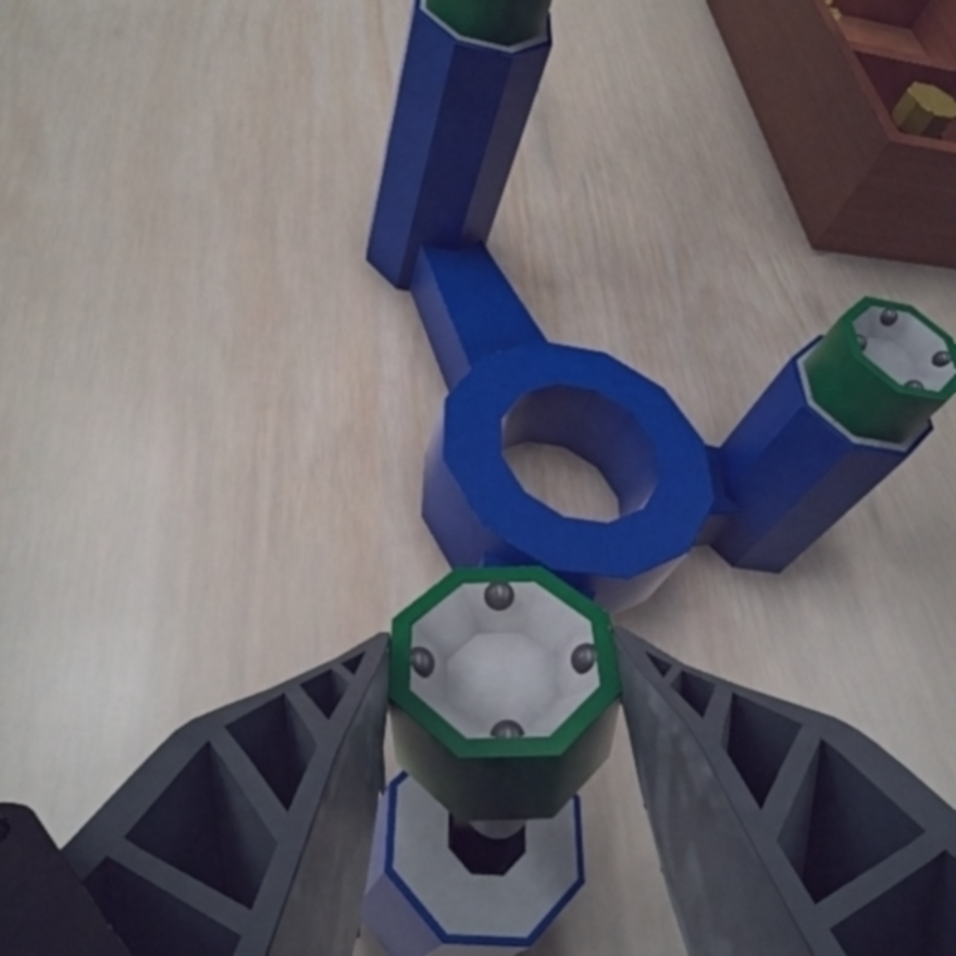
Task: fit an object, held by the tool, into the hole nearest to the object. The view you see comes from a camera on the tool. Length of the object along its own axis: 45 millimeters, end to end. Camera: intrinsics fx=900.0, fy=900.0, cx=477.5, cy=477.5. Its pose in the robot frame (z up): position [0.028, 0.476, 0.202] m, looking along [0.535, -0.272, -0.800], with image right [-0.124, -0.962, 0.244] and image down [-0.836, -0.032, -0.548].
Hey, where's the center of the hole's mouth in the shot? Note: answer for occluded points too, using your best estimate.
(487, 832)
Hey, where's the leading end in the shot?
(497, 810)
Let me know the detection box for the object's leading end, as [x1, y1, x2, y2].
[465, 781, 528, 841]
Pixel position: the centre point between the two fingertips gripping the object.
(502, 684)
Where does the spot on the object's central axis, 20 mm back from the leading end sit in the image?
(499, 749)
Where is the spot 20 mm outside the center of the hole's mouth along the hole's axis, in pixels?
(518, 803)
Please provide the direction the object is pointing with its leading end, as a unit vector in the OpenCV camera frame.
[0.00, 0.72, 0.69]
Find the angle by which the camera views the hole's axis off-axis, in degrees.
19
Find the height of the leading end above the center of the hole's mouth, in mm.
12.3
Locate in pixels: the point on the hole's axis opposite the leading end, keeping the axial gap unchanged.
(505, 815)
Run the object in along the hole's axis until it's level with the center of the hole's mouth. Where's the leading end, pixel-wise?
(479, 828)
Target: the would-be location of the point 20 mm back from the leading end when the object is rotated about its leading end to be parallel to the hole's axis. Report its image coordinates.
(532, 776)
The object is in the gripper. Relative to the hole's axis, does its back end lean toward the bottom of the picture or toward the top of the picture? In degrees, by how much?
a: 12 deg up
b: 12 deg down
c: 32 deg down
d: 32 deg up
a
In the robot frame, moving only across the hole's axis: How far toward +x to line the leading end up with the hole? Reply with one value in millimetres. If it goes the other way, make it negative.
-0.8
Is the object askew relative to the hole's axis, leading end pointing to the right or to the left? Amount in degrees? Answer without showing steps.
14 deg right
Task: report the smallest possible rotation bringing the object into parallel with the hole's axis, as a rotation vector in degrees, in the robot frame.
[12, -13, 0]
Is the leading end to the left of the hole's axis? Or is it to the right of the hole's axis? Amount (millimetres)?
1.5 mm left
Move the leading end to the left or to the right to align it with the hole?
right
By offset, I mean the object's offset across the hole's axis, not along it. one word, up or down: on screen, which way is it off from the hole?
up
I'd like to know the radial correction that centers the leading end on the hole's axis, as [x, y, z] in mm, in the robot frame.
[-0.8, -1.4, 0.0]
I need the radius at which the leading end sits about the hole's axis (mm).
1.6
